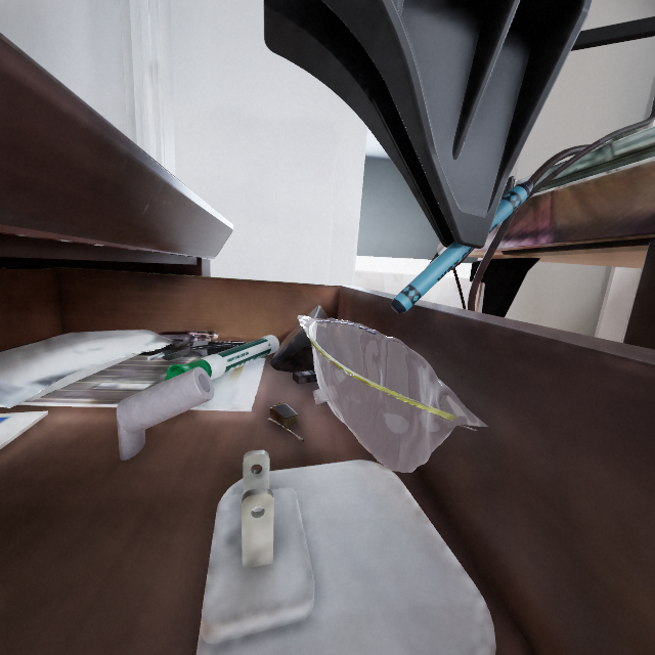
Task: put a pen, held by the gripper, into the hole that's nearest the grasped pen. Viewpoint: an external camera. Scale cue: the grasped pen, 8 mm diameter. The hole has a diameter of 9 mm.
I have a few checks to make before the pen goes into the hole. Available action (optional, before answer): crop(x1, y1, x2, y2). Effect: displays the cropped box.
crop(150, 80, 530, 460)
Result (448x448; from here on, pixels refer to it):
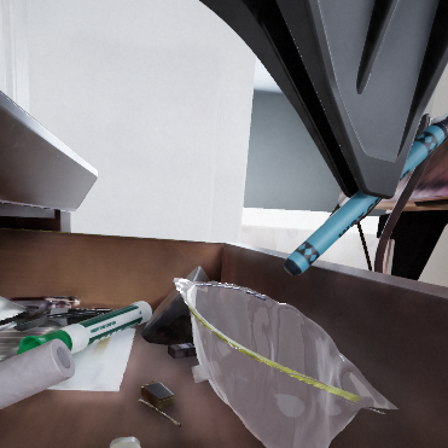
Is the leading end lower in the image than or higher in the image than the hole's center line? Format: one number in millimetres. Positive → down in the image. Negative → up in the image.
+5
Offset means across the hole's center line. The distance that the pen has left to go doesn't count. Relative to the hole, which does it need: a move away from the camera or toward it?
away
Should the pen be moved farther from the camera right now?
Yes
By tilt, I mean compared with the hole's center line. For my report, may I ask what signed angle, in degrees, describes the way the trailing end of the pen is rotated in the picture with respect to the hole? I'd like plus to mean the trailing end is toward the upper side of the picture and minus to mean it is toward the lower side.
+19°
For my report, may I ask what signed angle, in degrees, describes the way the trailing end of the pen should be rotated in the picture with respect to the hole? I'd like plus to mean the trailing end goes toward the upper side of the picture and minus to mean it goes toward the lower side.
-19°
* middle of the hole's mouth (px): [64, 357]
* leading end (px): [287, 271]
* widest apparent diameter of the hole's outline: 24 px
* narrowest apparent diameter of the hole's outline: 10 px
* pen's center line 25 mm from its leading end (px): [337, 225]
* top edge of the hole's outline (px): [59, 346]
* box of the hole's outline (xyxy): [57, 346, 70, 368]
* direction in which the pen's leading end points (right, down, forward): [-0.73, 0.68, -0.04]
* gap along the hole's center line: 89 mm
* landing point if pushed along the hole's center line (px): [60, 373]
